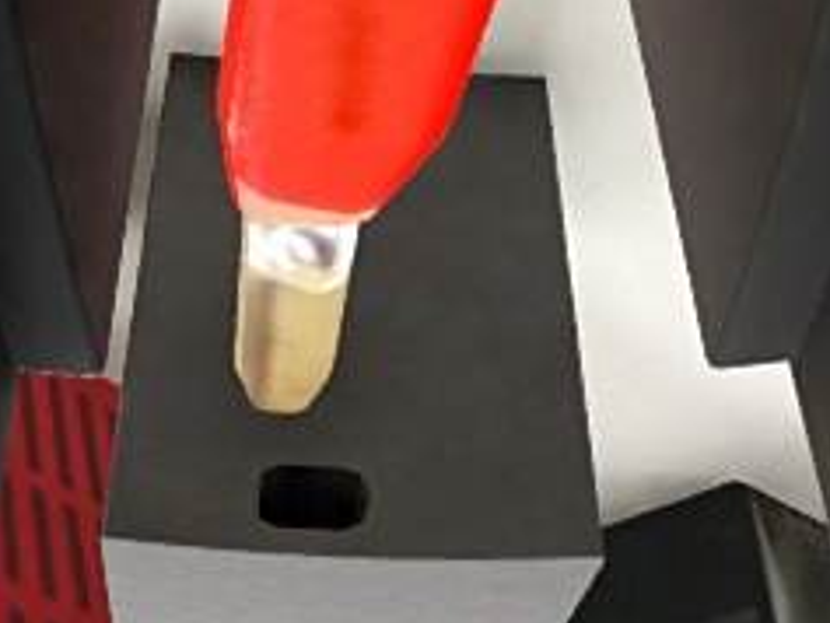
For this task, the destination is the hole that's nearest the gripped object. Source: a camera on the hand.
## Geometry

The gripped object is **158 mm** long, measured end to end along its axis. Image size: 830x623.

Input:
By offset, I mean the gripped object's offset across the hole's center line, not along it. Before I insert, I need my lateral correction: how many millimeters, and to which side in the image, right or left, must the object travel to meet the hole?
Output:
4 mm, right
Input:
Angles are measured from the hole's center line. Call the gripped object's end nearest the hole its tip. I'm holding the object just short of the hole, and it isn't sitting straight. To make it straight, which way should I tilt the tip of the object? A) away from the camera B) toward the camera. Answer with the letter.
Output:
B
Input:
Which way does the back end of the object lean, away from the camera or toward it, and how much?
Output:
Toward the camera, 5 degrees.
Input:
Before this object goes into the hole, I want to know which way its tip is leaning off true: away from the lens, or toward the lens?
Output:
Away from the lens
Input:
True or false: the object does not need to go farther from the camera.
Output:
True
